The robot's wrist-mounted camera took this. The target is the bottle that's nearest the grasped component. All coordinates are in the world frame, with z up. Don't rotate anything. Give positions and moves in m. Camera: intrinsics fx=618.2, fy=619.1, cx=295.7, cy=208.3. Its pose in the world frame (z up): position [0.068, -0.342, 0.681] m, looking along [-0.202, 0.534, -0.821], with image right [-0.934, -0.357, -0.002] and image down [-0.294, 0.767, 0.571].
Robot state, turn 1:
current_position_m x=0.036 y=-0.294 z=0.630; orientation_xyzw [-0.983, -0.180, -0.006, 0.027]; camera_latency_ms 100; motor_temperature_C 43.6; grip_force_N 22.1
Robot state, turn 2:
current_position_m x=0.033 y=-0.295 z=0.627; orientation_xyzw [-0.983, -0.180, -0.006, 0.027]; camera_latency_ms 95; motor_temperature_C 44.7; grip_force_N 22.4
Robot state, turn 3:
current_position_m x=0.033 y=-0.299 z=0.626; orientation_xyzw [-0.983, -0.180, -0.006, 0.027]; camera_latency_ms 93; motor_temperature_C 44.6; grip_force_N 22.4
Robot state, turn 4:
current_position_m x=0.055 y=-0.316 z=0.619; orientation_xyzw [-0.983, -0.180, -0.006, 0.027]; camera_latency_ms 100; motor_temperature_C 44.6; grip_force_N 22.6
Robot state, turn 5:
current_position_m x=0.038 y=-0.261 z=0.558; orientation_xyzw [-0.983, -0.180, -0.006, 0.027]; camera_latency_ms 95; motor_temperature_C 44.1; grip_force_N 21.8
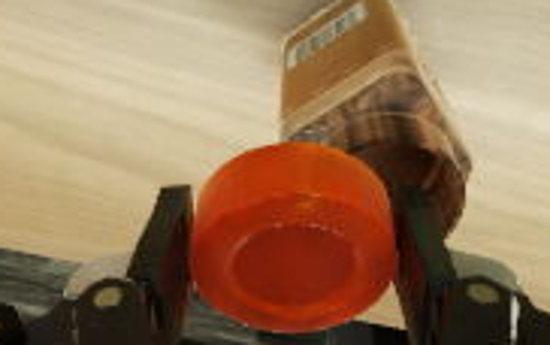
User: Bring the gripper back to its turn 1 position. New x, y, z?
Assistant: x=0.036 y=-0.294 z=0.630

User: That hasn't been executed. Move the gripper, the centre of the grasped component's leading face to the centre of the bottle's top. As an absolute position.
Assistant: x=0.016 y=-0.268 z=0.550

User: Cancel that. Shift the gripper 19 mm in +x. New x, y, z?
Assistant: x=0.057 y=-0.261 z=0.558
